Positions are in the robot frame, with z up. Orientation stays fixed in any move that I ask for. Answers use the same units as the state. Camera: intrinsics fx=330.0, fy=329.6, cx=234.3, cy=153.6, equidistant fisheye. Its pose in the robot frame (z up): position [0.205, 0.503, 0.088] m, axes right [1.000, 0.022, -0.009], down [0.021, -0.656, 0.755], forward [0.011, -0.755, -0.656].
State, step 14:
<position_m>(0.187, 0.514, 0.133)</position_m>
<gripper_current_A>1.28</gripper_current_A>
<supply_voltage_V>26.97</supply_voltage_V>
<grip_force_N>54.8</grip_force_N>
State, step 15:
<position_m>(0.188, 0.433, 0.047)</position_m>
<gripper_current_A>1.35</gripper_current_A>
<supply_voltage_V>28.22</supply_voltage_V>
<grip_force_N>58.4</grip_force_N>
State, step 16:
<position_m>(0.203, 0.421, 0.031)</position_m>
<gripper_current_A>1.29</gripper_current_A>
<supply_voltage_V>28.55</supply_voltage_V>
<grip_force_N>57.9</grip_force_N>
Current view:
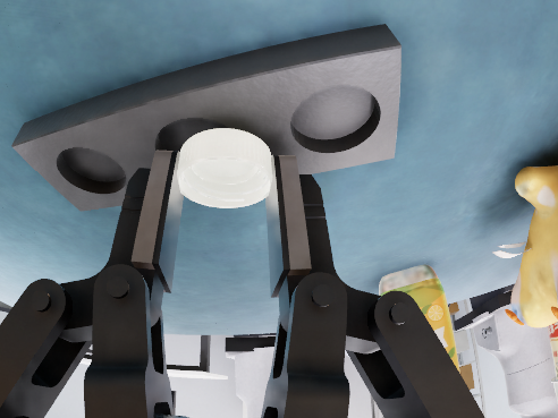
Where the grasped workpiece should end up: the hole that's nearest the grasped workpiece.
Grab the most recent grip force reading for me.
57.9 N
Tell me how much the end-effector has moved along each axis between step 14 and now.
(0.016, -0.093, -0.102)
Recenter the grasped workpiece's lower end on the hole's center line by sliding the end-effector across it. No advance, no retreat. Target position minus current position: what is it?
(-0.010, -0.004, 0.000)
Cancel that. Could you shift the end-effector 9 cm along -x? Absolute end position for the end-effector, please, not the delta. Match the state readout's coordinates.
(0.113, 0.421, 0.031)
